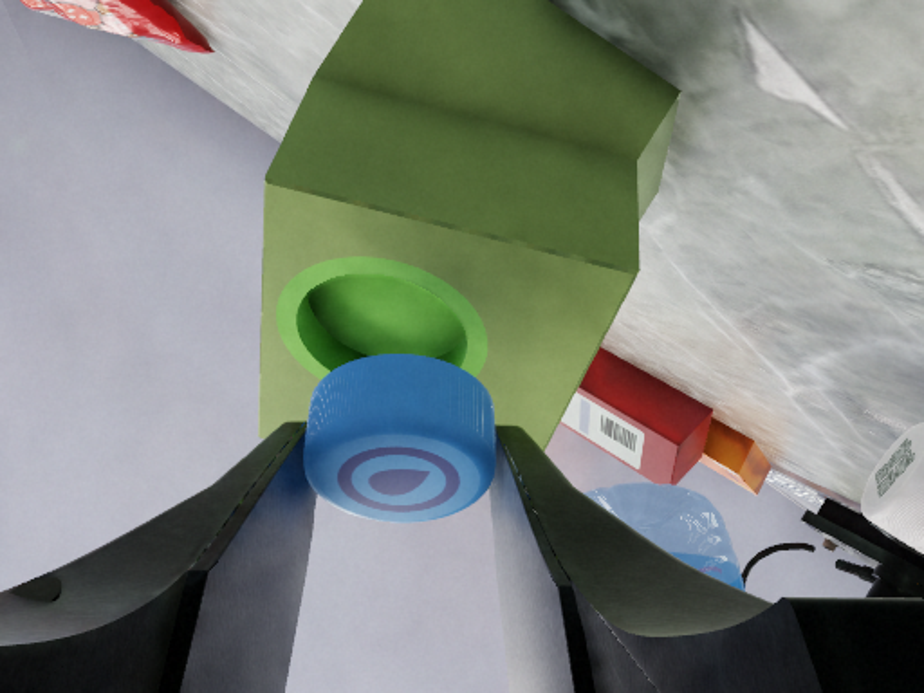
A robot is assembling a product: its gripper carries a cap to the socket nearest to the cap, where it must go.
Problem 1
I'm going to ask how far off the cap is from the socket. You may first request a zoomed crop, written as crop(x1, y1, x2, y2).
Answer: crop(250, 100, 700, 550)
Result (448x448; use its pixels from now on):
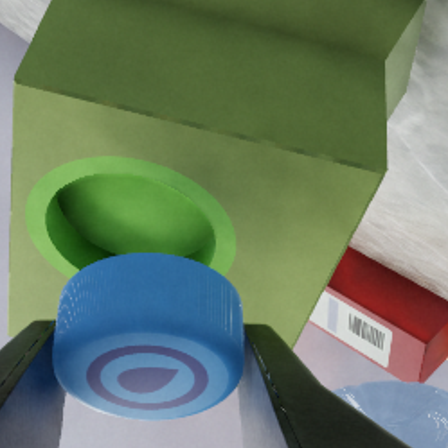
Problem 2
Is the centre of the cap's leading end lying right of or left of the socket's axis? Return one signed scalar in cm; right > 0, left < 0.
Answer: +0.7
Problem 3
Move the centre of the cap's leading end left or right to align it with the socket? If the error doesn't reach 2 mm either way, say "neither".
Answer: Left
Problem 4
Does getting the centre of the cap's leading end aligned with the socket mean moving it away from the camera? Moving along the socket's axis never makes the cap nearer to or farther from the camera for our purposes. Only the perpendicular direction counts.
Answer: Yes
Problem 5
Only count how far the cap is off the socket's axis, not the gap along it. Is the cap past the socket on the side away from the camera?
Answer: No
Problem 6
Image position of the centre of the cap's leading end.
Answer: (151, 312)
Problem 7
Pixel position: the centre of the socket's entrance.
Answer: (130, 236)
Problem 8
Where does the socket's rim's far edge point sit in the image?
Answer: (119, 286)
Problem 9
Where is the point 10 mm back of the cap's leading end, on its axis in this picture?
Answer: (148, 358)
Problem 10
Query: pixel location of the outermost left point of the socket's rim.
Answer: (45, 215)
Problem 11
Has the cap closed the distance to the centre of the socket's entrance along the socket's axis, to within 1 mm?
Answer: No
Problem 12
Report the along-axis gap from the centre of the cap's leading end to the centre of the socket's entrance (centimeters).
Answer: 1.9
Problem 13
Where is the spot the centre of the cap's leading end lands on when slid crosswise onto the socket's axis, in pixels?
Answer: (110, 311)
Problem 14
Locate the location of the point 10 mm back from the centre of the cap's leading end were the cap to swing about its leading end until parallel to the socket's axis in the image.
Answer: (141, 358)
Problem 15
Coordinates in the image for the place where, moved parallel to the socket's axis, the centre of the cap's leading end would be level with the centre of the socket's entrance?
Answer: (168, 236)
